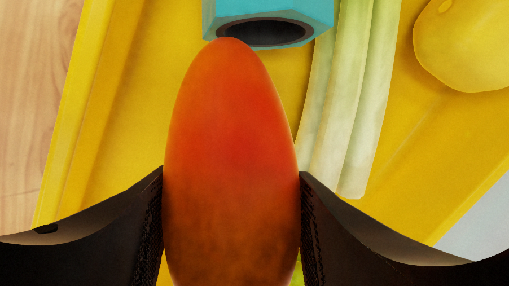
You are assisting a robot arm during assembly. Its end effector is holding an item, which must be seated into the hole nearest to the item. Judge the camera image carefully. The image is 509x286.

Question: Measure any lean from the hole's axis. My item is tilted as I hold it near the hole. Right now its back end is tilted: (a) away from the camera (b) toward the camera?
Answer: b

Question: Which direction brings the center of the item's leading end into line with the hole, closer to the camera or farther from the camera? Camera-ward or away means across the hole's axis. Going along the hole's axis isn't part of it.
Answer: Farther

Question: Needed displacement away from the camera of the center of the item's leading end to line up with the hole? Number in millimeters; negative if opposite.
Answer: +6

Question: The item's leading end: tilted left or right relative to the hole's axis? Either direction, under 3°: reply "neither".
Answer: neither

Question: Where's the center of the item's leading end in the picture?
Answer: (226, 39)

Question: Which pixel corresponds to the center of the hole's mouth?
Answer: (264, 33)

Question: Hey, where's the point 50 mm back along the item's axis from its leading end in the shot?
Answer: (228, 153)

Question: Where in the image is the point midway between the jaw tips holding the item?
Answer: (233, 165)

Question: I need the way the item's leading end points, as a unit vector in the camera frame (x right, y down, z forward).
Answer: [-0.02, -0.98, 0.18]

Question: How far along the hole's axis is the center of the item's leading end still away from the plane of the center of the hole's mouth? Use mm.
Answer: 4 mm

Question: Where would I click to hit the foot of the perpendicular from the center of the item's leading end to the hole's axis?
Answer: (264, 42)

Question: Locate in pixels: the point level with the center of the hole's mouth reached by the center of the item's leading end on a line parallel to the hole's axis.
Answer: (226, 30)
